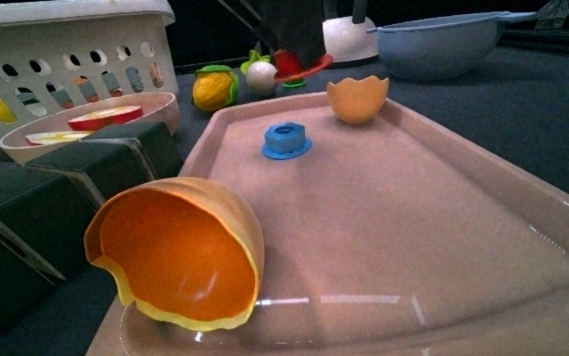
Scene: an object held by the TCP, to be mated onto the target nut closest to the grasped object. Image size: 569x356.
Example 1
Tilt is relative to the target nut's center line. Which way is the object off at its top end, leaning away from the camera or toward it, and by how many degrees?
Toward the camera, 2.7°

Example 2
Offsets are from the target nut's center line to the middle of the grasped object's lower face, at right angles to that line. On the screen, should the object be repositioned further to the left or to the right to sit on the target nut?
It should be repositioned further to the left.

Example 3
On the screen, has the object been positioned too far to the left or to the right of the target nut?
It has been positioned too far to the right.

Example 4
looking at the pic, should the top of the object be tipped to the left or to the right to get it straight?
right

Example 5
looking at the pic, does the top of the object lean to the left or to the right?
left

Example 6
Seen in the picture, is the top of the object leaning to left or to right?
left

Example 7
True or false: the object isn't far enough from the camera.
False

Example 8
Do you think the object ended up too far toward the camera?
No

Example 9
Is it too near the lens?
No
